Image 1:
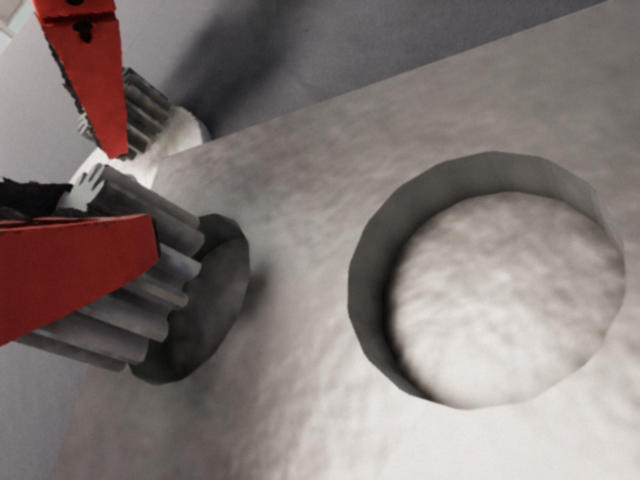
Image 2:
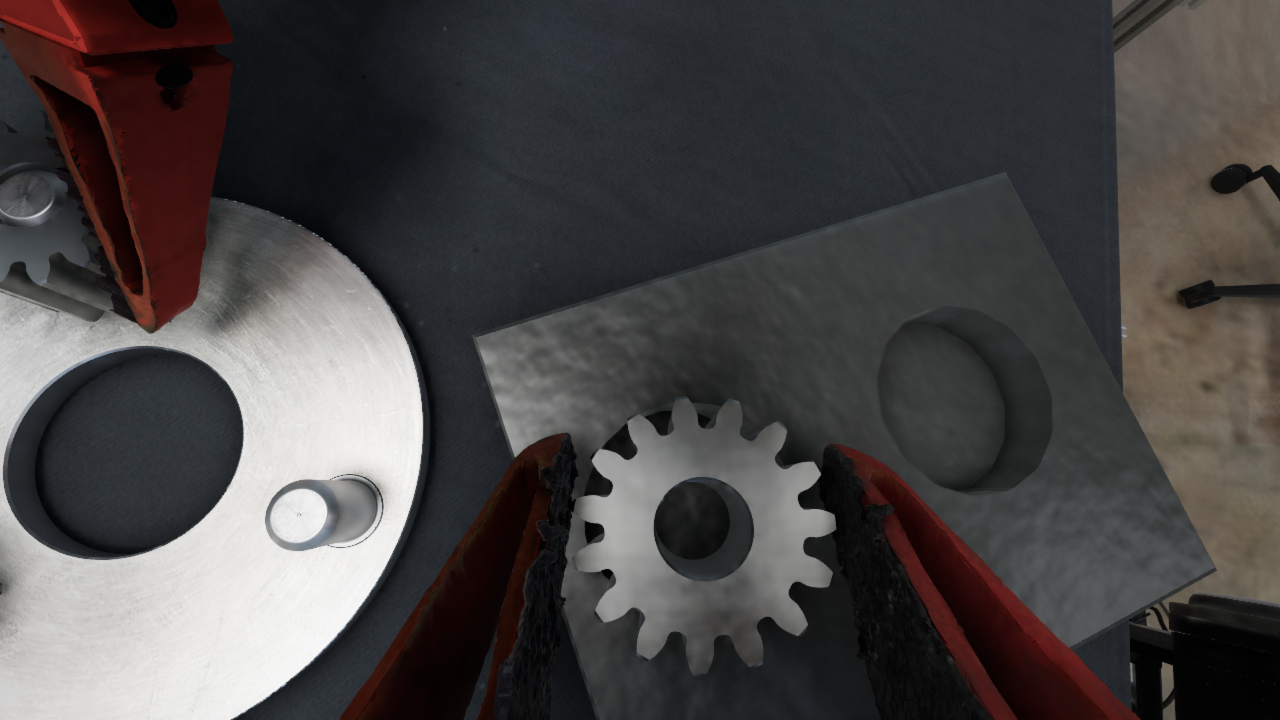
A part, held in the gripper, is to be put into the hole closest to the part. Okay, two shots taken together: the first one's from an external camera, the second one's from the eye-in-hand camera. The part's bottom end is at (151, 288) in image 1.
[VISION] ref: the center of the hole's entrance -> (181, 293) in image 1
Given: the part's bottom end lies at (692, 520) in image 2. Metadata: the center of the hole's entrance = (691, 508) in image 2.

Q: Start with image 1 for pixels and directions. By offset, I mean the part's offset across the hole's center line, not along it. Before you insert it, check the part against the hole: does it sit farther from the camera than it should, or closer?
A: Farther
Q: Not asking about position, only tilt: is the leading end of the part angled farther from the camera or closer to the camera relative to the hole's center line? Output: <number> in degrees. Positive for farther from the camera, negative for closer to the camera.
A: -9
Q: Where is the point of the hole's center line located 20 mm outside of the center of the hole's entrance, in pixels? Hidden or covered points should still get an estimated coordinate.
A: (115, 263)
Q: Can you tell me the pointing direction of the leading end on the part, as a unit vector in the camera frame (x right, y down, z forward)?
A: [0.65, 0.45, 0.61]
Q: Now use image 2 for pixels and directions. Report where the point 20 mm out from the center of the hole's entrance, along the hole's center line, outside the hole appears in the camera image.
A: (717, 512)
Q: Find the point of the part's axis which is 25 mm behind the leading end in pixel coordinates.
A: (703, 528)
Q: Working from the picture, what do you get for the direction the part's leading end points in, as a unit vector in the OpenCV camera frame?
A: [0.02, 0.23, 0.97]
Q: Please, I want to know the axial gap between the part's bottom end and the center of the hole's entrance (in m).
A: 0.007 m
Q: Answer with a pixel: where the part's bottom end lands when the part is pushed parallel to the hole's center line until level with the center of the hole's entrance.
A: (684, 518)
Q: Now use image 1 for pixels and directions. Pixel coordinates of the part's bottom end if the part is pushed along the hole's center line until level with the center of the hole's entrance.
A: (174, 298)
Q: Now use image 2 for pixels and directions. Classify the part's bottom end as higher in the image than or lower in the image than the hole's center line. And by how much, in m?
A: Lower, 0.002 m
